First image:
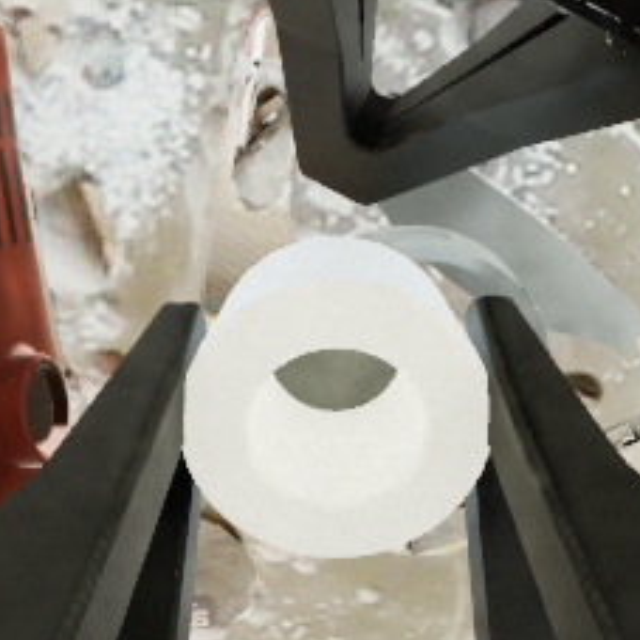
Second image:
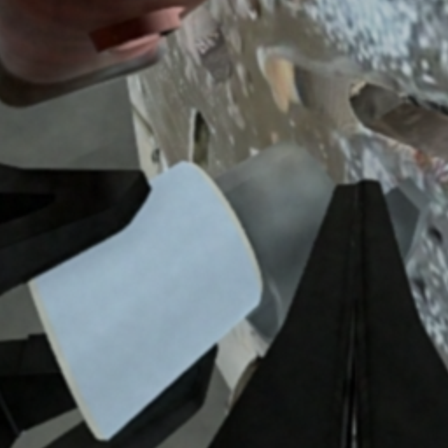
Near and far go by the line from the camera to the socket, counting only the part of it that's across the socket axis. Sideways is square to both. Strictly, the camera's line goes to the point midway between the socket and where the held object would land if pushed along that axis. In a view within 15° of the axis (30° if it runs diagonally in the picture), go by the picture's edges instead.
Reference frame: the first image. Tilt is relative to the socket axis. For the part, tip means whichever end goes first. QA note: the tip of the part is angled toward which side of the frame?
Left
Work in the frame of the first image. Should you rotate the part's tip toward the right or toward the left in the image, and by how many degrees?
Toward the right, 3°
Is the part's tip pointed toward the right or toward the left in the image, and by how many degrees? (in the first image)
Toward the left, 3°
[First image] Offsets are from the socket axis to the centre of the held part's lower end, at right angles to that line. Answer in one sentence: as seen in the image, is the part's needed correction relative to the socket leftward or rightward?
Its needed correction is rightward.
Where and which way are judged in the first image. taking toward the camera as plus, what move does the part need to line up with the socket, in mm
-4.3 mm
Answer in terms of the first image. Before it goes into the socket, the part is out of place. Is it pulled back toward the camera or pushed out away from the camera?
Pulled back
